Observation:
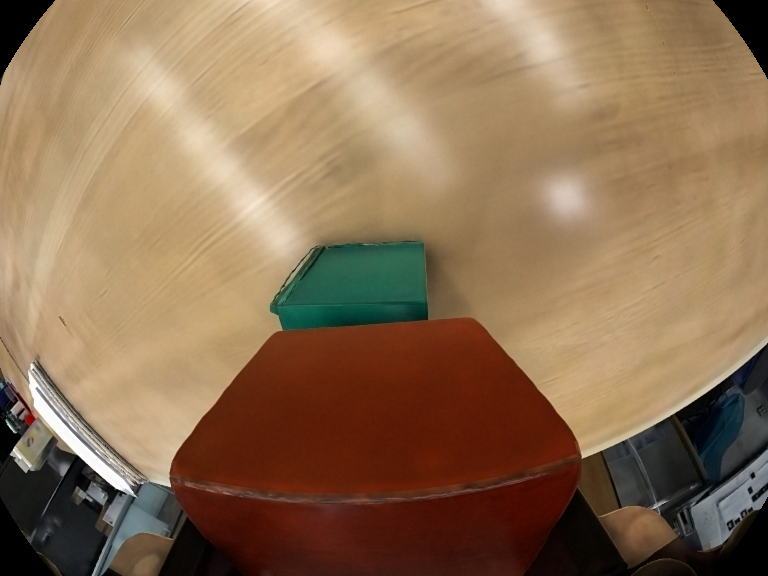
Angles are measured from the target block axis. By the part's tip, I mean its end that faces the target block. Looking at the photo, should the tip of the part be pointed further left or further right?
It should be pointed further right.
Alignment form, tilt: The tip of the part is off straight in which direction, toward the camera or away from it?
The tip is off straight by 16° away from the camera.
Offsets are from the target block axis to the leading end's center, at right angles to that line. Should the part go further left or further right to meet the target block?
left
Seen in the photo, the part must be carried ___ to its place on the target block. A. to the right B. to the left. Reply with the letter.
B
